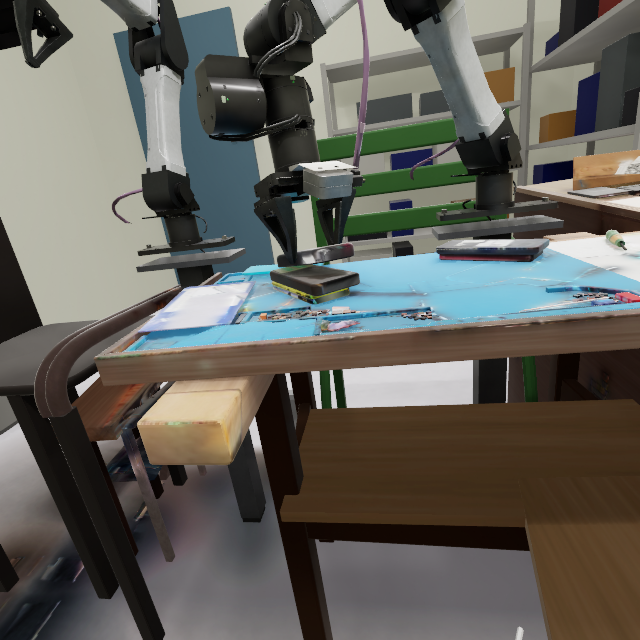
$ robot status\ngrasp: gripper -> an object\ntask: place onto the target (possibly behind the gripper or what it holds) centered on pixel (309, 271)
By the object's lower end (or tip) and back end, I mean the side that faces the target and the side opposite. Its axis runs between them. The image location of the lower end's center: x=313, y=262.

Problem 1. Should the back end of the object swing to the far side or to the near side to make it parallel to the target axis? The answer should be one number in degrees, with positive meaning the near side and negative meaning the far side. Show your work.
If it were straight, the object would be seen about 79° from end-on
It's seen about 87° from end-on
Its back end leans 87 - 79 = 8° to the far side, so its lower end points to the near side
Answer: 8
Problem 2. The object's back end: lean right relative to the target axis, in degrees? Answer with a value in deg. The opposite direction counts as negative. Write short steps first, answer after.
Lower end at x=313, y=262
10 mm back along its center line: x=312, y=254
If it were straight, that would be at x=312, y=254
The difference has a component of 0.4 px left
At about 0.78 px/mm, that's 0.4 / 0.78 = 0.5 mm
Its back end leans asin(0.5 / 10) = 3° that way, so its lower end points right
Answer: -3
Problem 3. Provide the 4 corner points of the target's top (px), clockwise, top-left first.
x=267, y=270, x=306, y=261, x=359, y=272, x=314, y=284
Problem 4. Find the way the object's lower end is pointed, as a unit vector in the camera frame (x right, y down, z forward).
[0.18, 0.96, 0.19]
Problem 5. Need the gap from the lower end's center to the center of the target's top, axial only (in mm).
10.7 mm
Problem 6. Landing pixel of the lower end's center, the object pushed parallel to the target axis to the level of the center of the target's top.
x=314, y=270
